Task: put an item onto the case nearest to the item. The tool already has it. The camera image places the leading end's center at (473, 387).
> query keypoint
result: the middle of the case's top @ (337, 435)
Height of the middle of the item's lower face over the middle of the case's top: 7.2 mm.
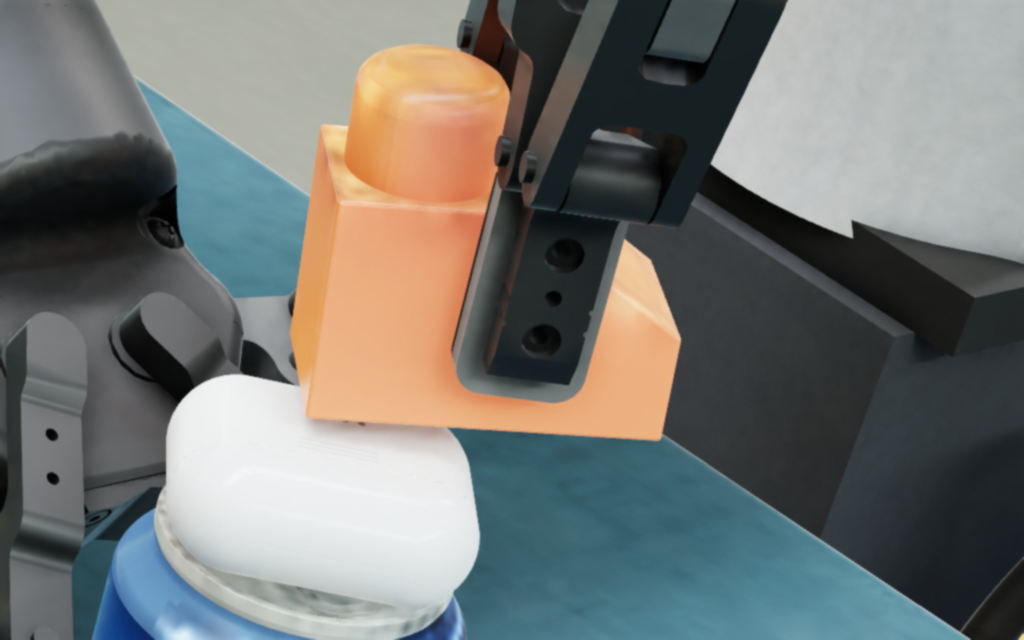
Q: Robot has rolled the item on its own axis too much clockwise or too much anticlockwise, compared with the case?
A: anticlockwise
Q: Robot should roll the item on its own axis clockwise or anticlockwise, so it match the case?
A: clockwise
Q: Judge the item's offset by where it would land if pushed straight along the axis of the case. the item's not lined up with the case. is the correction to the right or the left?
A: to the left
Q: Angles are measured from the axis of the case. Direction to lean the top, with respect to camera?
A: Away from the camera.
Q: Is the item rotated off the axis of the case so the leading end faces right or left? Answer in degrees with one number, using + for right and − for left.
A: 7
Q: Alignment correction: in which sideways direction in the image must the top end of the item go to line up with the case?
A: Right
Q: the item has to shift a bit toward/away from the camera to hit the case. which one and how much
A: toward, 18.0 mm
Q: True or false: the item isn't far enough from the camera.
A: False
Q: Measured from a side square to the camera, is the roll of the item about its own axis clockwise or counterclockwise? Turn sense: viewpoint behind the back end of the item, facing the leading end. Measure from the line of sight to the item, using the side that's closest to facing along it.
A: counterclockwise
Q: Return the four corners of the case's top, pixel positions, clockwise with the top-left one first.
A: (217, 363), (448, 412), (462, 510), (220, 460)
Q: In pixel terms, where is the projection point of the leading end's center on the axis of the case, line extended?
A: (348, 398)
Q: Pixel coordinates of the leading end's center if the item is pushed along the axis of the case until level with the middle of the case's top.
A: (461, 423)
